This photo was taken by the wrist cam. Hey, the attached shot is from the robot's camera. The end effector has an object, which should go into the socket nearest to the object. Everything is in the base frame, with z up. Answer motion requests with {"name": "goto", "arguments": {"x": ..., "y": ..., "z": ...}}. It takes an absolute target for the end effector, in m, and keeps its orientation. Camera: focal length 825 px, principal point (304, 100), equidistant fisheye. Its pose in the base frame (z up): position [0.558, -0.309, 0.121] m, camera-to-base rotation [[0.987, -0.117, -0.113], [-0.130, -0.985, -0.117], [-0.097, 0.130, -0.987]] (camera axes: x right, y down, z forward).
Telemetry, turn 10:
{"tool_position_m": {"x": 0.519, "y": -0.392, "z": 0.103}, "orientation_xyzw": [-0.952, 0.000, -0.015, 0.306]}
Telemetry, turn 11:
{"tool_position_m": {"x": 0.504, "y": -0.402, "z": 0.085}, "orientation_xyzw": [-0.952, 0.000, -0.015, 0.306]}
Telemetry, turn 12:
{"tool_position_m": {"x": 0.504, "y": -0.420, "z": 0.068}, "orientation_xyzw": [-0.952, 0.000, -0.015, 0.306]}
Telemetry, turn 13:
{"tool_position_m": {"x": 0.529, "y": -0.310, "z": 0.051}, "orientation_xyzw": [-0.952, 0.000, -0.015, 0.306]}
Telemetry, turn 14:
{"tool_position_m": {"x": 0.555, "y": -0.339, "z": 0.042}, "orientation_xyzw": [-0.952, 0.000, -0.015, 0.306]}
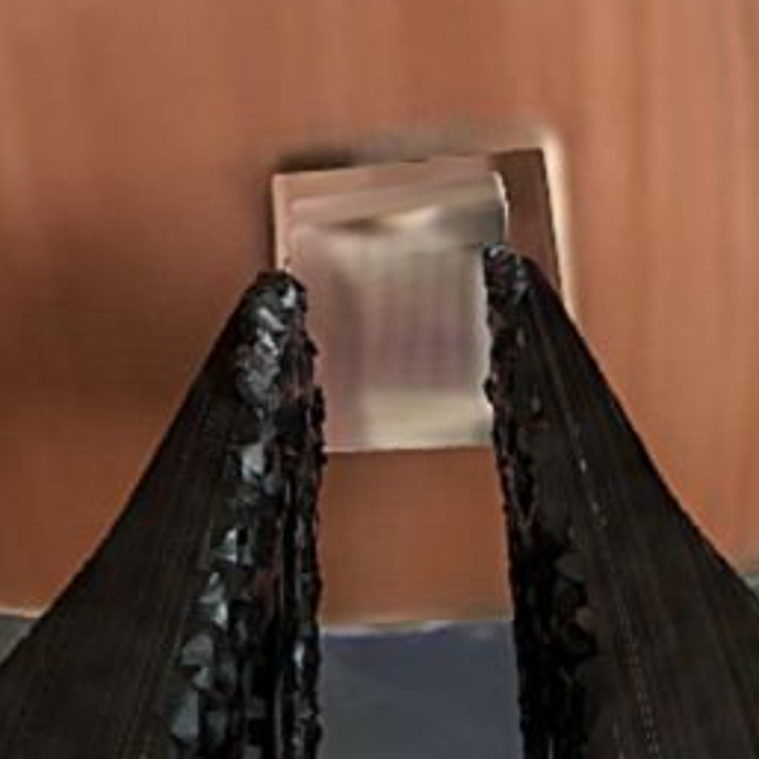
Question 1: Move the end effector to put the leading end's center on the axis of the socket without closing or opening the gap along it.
{"name": "goto", "arguments": {"x": 0.557, "y": -0.340, "z": 0.042}}

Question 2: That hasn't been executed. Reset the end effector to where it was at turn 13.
{"name": "goto", "arguments": {"x": 0.529, "y": -0.310, "z": 0.051}}

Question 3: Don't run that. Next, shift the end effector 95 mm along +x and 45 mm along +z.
{"name": "goto", "arguments": {"x": 0.650, "y": -0.339, "z": 0.087}}
